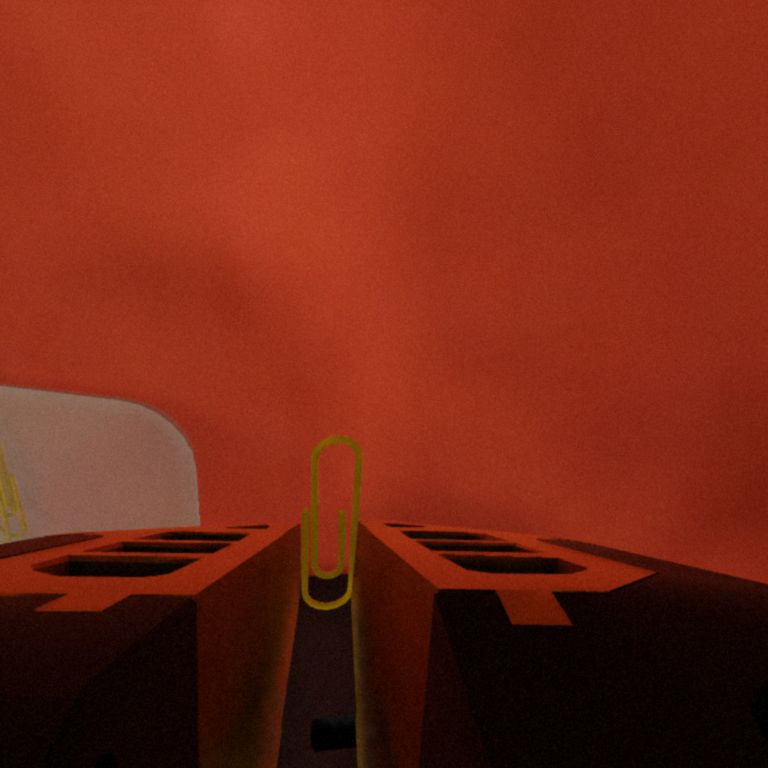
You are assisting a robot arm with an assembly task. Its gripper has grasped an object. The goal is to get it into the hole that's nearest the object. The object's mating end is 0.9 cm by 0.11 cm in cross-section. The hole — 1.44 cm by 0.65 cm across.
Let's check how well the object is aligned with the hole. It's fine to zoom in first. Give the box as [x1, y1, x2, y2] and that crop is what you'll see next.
[130, 388, 510, 768]
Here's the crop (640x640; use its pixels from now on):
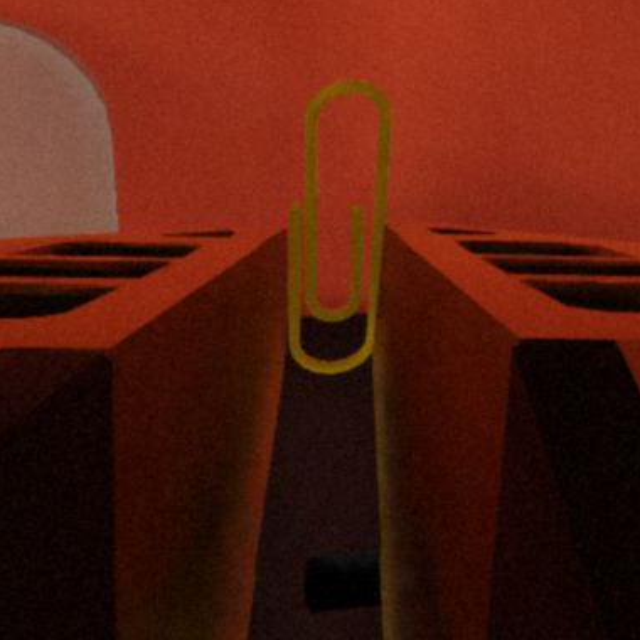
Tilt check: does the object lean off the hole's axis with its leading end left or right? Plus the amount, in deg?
Right, 1°
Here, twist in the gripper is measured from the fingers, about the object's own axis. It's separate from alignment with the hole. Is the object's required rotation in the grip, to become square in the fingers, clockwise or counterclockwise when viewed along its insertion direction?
Clockwise
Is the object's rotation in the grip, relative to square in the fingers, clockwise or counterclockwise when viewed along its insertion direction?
Counterclockwise
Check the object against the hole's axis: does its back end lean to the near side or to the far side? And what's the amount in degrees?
Far side, 1°
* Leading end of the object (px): (332, 371)
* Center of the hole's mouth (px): (363, 578)
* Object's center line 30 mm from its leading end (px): (338, 128)
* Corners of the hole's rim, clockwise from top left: (302, 558), (419, 545), (427, 598), (304, 613)
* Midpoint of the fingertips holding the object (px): (336, 296)
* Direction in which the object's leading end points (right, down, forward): [-0.06, 0.90, 0.44]
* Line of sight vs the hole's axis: 31°
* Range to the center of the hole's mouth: 13.2 cm
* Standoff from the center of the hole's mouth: 3.4 cm
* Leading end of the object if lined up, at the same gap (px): (379, 375)
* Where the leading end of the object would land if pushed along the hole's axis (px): (323, 574)
